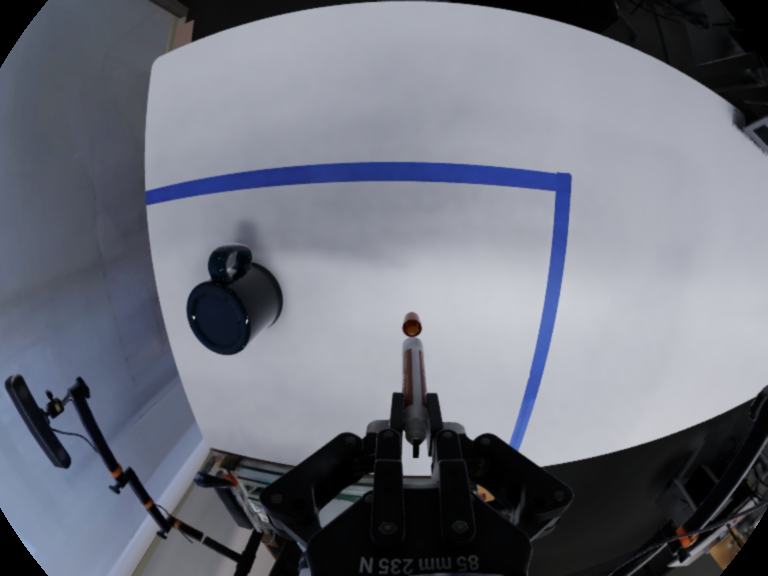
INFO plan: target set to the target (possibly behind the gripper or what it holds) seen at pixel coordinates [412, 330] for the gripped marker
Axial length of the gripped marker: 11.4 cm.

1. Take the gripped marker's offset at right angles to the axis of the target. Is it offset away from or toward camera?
Away

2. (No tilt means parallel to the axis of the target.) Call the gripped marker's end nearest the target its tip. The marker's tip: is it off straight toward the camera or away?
Toward, by 4°.
